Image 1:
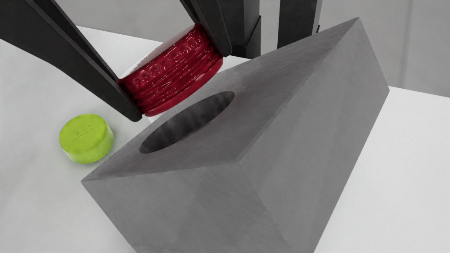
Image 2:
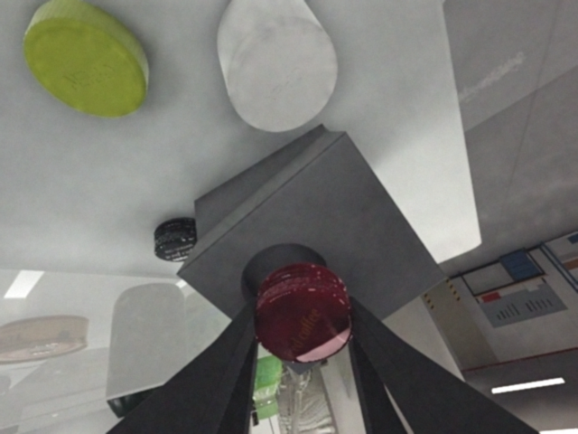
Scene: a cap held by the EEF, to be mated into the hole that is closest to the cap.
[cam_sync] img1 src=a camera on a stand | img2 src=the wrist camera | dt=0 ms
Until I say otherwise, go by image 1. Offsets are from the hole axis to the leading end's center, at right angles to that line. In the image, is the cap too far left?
No
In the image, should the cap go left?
Yes
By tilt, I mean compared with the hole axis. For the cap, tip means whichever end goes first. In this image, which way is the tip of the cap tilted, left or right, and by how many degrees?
Right, 5 degrees
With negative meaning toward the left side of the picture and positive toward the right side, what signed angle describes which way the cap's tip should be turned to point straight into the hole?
-5°
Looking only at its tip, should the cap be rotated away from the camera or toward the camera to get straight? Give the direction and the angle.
Toward the camera, 3°
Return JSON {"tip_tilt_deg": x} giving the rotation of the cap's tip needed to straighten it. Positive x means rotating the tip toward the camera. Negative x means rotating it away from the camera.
{"tip_tilt_deg": 3}
